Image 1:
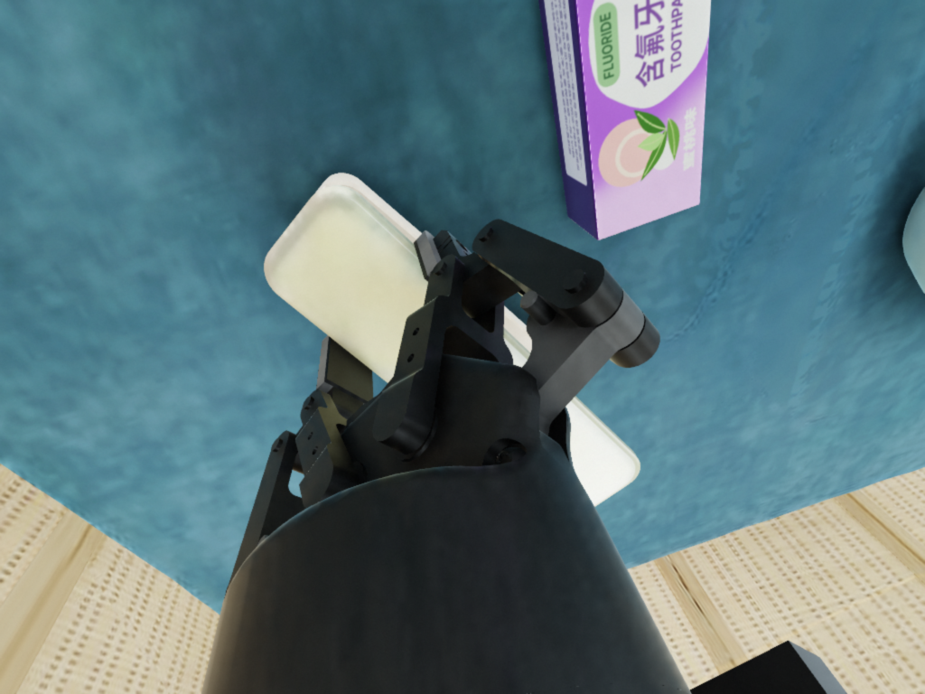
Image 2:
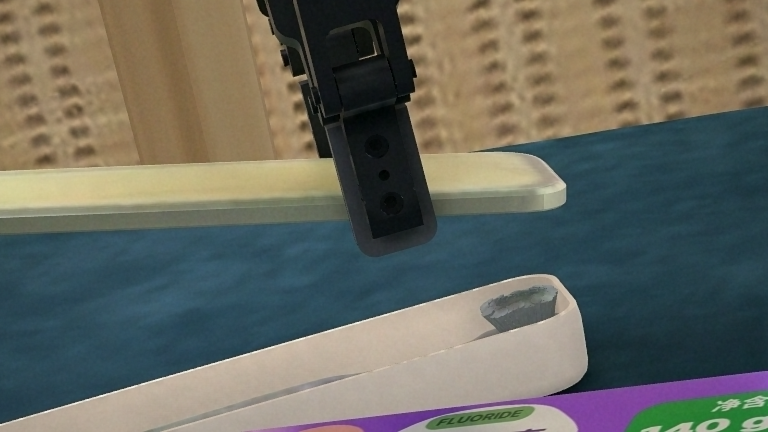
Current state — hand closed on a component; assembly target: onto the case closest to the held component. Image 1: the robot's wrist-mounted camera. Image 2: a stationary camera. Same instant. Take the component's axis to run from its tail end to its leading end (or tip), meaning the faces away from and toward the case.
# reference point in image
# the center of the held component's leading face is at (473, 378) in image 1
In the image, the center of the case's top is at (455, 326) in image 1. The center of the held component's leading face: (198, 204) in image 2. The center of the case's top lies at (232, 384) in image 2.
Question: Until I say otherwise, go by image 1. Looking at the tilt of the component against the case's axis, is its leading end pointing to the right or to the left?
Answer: right
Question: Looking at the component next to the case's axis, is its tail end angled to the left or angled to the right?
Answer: left
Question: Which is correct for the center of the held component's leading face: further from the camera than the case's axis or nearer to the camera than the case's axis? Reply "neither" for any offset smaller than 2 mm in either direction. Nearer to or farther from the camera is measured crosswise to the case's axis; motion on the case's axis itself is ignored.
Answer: nearer
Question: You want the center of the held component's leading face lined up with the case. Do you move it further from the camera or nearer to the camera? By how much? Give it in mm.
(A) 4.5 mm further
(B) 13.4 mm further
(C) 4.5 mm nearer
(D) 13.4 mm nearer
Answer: A
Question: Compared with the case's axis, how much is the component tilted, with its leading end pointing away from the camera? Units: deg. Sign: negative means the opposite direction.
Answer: 12
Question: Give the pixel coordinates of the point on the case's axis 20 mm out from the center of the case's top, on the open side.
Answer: (462, 345)
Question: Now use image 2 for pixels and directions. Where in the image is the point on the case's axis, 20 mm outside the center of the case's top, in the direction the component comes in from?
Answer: (214, 317)
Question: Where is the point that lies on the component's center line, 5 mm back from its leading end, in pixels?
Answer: (197, 186)
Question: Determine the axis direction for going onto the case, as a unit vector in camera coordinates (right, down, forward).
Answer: [0.24, 0.93, 0.26]
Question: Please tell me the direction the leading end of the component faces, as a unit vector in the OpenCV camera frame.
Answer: [0.01, 0.97, 0.23]
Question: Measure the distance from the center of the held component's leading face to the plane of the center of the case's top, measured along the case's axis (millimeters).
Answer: 52.9 mm
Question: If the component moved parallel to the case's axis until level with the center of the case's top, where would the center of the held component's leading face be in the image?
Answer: (247, 382)
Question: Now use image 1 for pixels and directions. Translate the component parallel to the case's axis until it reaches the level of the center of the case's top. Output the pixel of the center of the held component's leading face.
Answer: (453, 319)
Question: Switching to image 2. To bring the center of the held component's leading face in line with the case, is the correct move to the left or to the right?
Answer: left
